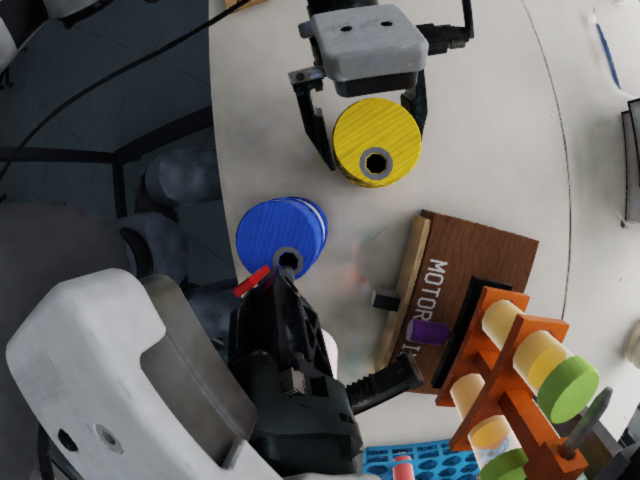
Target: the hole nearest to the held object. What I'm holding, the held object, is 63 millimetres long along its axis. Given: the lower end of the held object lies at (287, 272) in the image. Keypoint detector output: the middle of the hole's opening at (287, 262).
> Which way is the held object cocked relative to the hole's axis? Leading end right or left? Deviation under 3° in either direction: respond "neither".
neither
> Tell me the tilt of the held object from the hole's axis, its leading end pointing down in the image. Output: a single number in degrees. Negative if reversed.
0
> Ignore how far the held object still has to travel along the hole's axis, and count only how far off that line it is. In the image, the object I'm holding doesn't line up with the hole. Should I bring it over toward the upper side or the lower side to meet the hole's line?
upper
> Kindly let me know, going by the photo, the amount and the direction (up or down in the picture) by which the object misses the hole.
Down, 7.1 mm
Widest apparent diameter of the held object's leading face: 15 px
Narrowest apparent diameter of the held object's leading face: 14 px
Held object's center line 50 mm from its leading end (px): (265, 297)
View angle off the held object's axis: 22°
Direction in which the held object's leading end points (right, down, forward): [0.13, -0.17, 0.98]
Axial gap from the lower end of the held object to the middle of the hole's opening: 1.0 mm
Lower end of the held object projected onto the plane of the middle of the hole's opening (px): (287, 271)
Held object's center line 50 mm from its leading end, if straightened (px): (266, 298)
